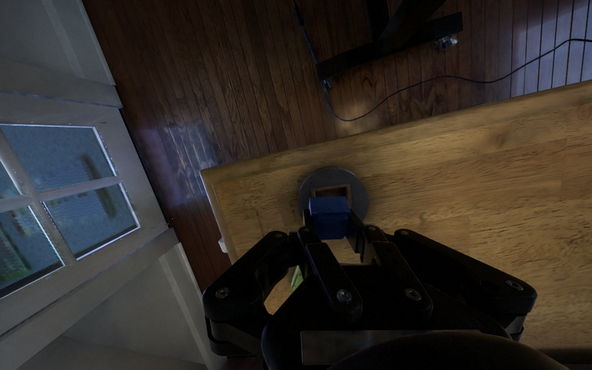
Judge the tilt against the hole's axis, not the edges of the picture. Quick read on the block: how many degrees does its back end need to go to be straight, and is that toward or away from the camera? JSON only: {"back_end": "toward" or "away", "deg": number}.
{"back_end": "toward", "deg": 24}

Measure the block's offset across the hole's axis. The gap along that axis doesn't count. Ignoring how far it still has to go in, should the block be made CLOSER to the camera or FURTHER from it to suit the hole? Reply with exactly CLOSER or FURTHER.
FURTHER

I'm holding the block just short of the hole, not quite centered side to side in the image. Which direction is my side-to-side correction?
Rightward.

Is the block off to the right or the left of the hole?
It's off to the left.

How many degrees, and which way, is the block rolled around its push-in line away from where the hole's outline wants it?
11° clockwise.

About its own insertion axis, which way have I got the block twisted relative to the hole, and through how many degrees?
Clockwise, through 11 degrees.
